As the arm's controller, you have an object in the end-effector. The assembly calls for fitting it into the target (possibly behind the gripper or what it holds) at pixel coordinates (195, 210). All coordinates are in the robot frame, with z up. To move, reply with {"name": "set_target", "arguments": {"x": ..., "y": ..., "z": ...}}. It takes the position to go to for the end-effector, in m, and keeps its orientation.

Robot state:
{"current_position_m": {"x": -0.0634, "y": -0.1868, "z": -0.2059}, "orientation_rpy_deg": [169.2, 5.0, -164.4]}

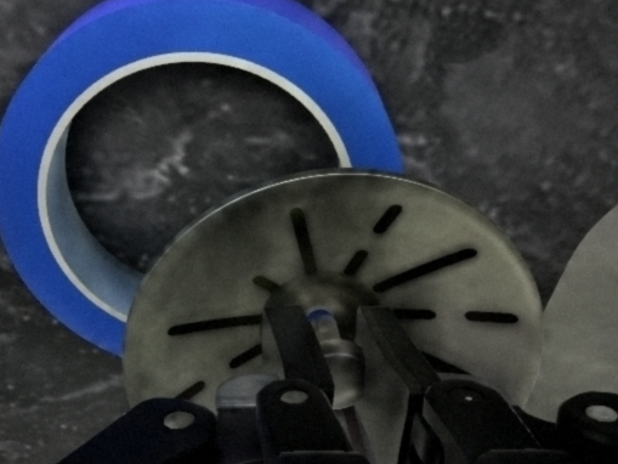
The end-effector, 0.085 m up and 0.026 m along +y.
{"name": "set_target", "arguments": {"x": -0.0634, "y": -0.1608, "z": -0.1209}}
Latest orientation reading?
[169.2, 5.0, -164.4]
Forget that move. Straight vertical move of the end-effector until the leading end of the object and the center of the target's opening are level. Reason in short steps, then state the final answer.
Now at {"x": -0.0634, "y": -0.1868, "z": -0.2059}
Move by {"x": 0.0000, "y": 0.0000, "z": -0.0342}
x: -0.0634 + 0.0000 = -0.0634
y: -0.1868 + 0.0000 = -0.1868
z: -0.2059 - 0.0342 = -0.2401
=> {"name": "set_target", "arguments": {"x": -0.0634, "y": -0.1868, "z": -0.2401}}
